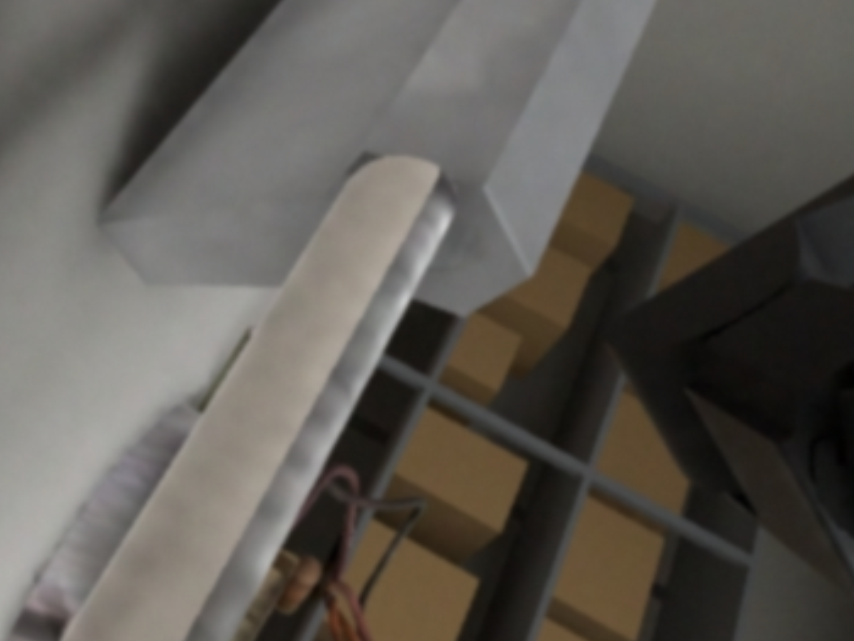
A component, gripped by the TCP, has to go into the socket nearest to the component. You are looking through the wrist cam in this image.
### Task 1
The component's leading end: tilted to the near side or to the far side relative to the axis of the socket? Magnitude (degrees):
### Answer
far side, 1 degree

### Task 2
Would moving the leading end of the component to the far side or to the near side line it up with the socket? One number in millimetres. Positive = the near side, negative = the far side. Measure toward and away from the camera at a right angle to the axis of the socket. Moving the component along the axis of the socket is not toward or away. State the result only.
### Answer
-7.3

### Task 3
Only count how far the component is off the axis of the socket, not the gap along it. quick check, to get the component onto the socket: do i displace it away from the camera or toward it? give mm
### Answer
away from the camera, 7.3 mm

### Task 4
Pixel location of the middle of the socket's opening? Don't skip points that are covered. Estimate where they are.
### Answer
(417, 239)

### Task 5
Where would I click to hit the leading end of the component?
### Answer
(406, 176)

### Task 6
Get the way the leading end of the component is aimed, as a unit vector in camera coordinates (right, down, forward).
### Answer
[0.44, -0.72, 0.54]

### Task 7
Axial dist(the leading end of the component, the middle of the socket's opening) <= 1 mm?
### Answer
yes

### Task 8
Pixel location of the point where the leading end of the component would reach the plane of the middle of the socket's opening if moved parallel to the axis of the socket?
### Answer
(409, 170)
